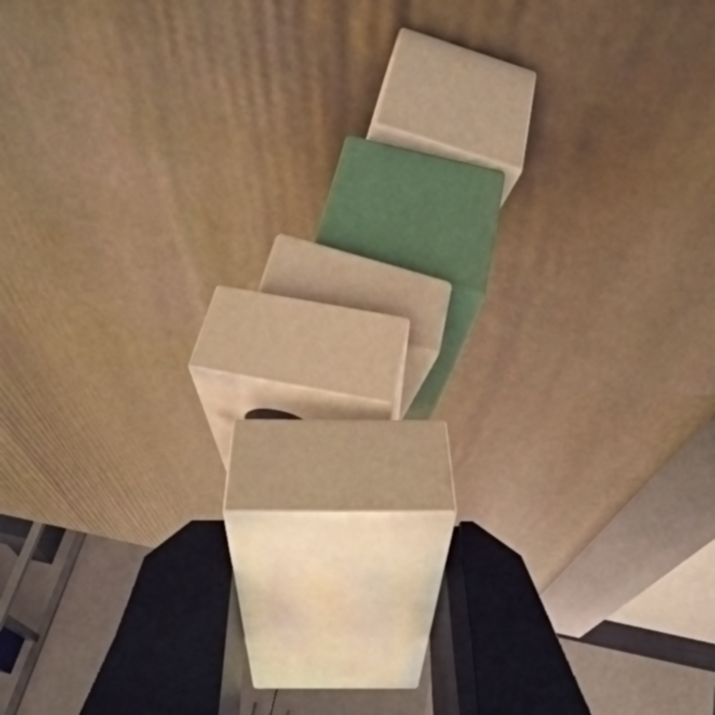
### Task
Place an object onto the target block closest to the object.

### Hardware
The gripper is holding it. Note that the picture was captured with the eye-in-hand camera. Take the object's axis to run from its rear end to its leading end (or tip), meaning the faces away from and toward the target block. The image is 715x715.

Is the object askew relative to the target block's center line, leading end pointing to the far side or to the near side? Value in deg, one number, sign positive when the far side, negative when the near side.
14
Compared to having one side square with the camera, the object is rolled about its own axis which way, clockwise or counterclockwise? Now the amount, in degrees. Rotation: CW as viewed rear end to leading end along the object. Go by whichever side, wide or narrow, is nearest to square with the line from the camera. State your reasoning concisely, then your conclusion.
Across its leading end, its midline runs from [247, 529] to [427, 529]
Square to the camera, that would run from [247, 530] to [427, 528]
So it's rolled about 1° clockwise
Answer: Clockwise, 1°
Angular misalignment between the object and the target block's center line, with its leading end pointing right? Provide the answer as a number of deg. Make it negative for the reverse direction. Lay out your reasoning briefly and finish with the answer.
Leading end at [337, 529]
10 mm back along its center line: [337, 585]
If it were straight, that would be at [323, 589]
The difference has a component of 12.2 px right
At about 6.39 px/mm, that's 12.2 / 6.39 = 1.9 mm
Its rear end leans asin(1.9 / 10) = 11° that way, so its leading end points left
Answer: -11
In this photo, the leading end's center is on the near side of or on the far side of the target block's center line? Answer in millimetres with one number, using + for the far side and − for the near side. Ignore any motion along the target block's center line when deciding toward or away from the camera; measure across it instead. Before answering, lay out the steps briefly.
Leading end at [337, 529], target block at [300, 467]
Gap along the axis ≈ 9.5 mm
Pushed straight on, it lands at [349, 476]
Its miss has a component of 3.4 px to the near side
Scale that way ≈ 2.15 px/mm
Offset = 3.4 / 2.15 = 1.6 mm
Answer: -1.6
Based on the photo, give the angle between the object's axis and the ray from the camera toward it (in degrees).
59°
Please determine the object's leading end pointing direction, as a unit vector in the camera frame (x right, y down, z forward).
[-0.02, -0.73, 0.68]
